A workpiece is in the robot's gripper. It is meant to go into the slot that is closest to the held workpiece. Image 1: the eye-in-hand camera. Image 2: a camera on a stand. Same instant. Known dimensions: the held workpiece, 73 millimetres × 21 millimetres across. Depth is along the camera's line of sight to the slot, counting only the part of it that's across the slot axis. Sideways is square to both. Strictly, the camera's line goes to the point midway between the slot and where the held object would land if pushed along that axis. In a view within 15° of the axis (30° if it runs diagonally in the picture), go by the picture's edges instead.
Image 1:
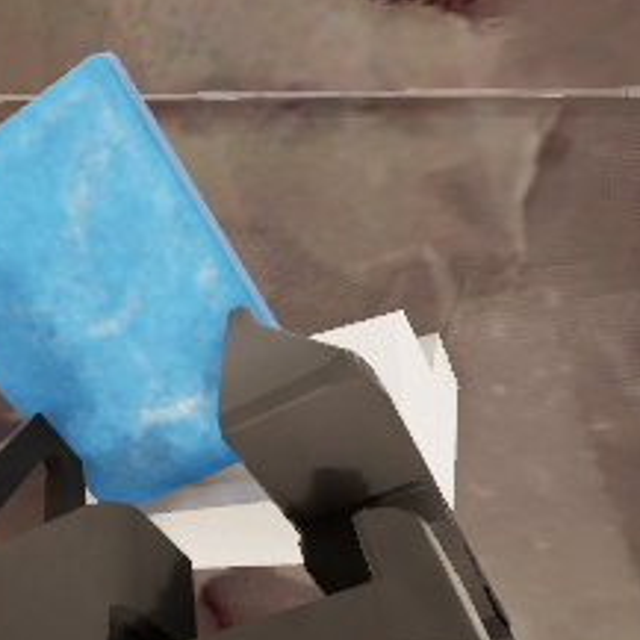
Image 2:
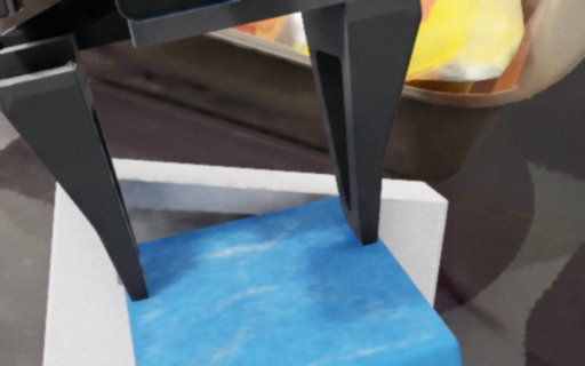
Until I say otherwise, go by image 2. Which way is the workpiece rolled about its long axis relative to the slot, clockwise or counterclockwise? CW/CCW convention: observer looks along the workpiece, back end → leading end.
Counterclockwise

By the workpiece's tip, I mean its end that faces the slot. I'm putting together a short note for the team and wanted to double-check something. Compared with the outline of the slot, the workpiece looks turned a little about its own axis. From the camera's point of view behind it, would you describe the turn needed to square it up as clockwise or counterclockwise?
Clockwise

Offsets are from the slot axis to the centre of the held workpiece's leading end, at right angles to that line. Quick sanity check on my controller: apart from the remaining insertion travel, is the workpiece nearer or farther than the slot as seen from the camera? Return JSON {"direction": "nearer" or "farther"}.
{"direction": "nearer"}

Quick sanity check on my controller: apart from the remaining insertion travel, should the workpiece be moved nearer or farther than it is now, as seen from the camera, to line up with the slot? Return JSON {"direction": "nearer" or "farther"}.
{"direction": "farther"}

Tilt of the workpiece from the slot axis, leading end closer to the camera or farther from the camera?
Closer
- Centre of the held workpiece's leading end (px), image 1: (211, 454)
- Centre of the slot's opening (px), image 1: (209, 452)
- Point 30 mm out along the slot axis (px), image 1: (157, 387)
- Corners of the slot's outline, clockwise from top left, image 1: (127, 441), (332, 397), (327, 469), (103, 500)
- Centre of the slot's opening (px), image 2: (244, 254)
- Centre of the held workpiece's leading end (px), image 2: (240, 249)
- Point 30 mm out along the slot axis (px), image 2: (259, 283)
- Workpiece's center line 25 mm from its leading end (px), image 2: (253, 279)
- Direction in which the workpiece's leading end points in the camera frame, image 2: [-0.19, -0.30, 0.93]
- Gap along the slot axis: 0.001 m
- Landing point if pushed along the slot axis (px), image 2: (240, 248)
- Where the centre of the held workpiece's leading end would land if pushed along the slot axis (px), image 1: (213, 456)
